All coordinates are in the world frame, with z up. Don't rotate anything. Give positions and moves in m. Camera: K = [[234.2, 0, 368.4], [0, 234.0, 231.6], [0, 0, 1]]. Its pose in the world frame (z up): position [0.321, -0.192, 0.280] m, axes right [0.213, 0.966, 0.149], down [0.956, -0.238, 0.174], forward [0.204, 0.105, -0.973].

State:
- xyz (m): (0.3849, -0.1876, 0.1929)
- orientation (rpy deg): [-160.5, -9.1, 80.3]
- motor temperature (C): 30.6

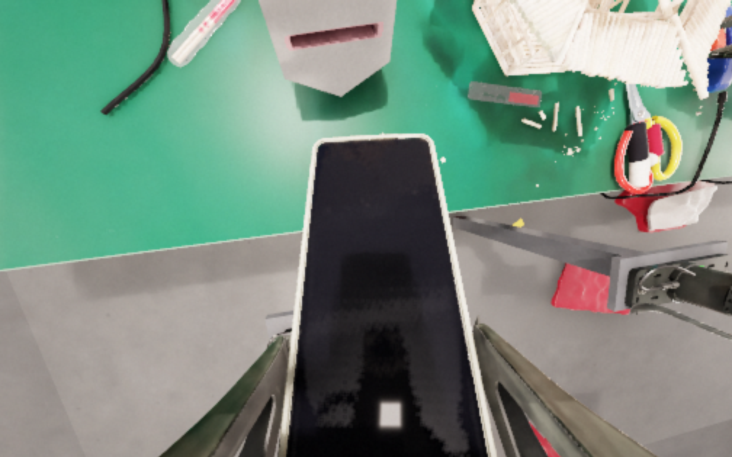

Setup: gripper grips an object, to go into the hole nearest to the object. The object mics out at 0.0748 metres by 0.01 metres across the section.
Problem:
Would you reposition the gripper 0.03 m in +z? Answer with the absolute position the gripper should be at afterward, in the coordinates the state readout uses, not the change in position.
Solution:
(0.3849, -0.1876, 0.2229)

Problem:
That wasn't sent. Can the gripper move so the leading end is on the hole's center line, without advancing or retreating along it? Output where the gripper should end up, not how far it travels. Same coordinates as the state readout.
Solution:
(0.3914, -0.1867, 0.1811)
